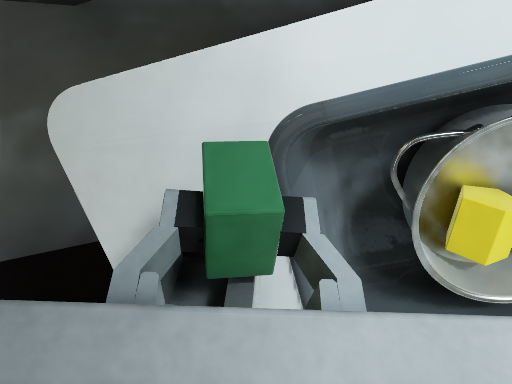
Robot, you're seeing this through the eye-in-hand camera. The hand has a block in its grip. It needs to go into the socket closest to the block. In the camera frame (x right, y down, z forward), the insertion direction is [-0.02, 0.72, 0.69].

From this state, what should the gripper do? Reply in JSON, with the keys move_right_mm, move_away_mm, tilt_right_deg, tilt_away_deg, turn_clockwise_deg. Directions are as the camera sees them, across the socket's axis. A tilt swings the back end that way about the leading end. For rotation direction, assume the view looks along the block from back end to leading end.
{"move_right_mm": -16.6, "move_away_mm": -1.0, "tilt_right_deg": -3, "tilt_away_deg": 0, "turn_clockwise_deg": 12}

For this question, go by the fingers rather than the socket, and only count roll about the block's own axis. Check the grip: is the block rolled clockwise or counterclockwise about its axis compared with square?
Counterclockwise

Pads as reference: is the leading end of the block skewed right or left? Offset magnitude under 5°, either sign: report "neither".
neither

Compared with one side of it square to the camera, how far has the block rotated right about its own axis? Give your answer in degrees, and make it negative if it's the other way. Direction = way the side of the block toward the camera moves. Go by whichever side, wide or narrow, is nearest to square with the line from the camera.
8

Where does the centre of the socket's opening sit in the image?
(198, 264)

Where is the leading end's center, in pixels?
(236, 239)

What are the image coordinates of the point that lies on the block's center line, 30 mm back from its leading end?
(239, 186)

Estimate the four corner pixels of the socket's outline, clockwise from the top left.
(177, 227), (236, 232), (223, 309), (154, 302)

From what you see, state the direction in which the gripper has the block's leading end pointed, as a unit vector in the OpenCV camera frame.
[-0.07, 0.72, 0.69]

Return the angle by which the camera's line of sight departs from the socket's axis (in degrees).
36°

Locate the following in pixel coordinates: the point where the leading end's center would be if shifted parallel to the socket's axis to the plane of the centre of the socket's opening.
(236, 259)
